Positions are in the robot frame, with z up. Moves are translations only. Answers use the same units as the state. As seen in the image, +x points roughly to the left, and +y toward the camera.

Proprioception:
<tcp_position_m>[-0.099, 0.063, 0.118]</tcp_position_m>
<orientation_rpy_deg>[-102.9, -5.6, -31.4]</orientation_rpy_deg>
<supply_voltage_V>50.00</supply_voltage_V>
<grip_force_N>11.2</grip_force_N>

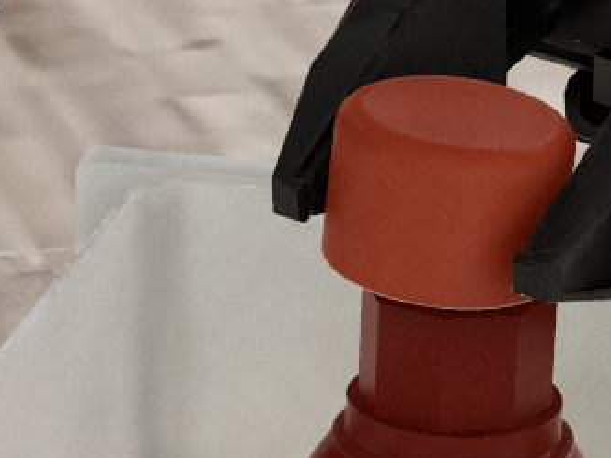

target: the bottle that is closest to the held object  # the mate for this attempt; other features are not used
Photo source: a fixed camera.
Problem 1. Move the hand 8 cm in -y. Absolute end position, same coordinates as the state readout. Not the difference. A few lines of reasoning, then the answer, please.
Now at [-0.099, 0.063, 0.118]
Move by [0.000, -0.080, 0.000]
x: -0.099 + 0.000 = -0.099
y: 0.063 - 0.080 = -0.017
z: 0.118 + 0.000 = 0.118
Final answer: [-0.099, -0.017, 0.118]

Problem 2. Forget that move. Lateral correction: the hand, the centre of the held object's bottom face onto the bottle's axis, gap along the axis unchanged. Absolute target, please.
[-0.101, 0.063, 0.118]

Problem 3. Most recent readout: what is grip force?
11.2 N
